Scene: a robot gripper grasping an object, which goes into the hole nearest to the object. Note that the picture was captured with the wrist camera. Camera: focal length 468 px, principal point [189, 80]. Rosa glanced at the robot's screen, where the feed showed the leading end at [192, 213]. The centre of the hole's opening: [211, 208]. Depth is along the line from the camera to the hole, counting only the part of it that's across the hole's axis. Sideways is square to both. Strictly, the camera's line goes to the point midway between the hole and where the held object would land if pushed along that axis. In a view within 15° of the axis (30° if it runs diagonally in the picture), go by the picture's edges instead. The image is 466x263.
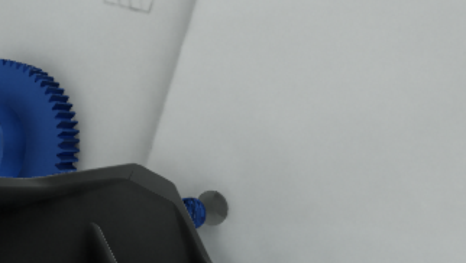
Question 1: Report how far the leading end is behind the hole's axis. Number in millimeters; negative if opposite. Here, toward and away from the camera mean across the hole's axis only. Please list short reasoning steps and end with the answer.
Leading end at [192, 213], hole at [211, 208]
Gap along the axis ≈ 5.0 mm
Pushed straight in, it lands at [199, 210]
Its miss has a component of 12.4 px away from the viewer
Scale that way ≈ 3.49 px/mm
Offset = 12.4 / 3.49 = 3.6 mm
Final answer: 3.6
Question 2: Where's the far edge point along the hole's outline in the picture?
[196, 213]
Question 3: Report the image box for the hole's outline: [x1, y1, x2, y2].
[195, 190, 227, 225]
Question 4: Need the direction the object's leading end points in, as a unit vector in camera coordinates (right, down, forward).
[0.47, 0.14, 0.87]
